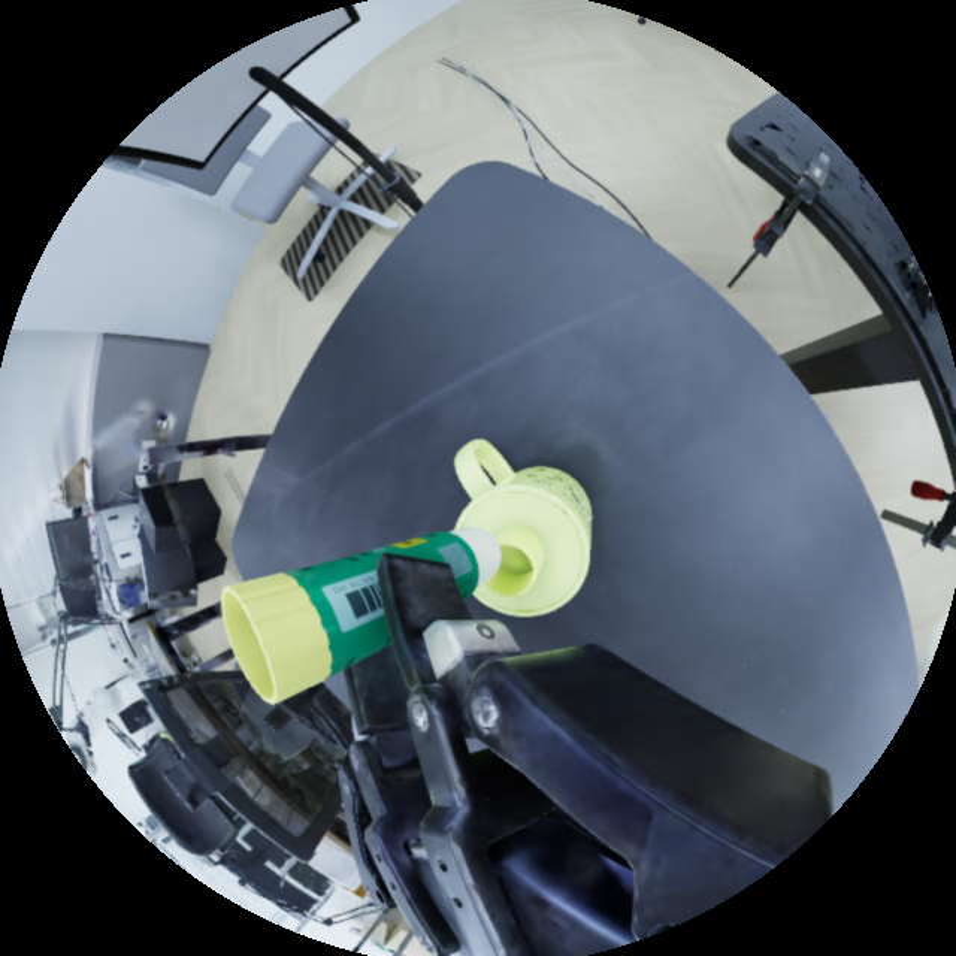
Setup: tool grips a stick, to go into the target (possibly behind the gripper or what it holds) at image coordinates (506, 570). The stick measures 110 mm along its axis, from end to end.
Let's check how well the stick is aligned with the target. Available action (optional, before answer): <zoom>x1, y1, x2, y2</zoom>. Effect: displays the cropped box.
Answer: <zoom>320, 420, 630, 730</zoom>
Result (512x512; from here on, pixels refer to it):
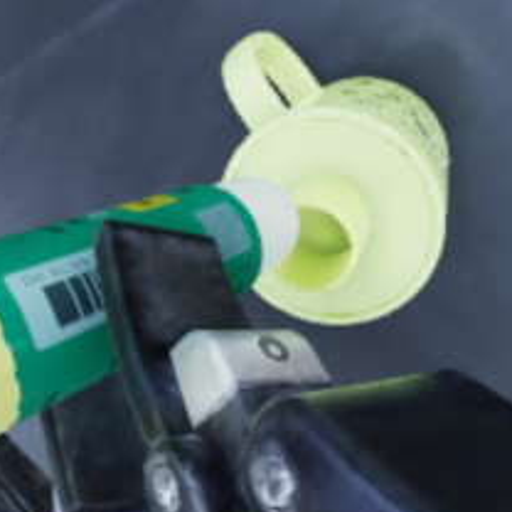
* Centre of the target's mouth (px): (307, 248)
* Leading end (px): (260, 220)
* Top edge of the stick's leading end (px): (262, 177)
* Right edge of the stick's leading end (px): (300, 227)
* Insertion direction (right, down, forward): [0.32, -0.13, 0.94]
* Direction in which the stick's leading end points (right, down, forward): [0.50, -0.04, 0.87]
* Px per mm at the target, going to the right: 3.2
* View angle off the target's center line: 27°
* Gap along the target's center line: 13.5 mm
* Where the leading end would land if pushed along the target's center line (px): (275, 205)

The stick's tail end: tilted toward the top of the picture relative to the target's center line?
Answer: Yes

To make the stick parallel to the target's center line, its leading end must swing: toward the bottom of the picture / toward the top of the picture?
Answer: Up

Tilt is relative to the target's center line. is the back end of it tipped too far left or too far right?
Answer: left

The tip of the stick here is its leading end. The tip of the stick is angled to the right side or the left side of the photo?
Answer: It is angled to the right side.

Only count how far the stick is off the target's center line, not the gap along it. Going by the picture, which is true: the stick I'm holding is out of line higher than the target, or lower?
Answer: higher

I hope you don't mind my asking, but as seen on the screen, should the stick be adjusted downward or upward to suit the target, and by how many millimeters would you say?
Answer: Downward, 12.9 mm
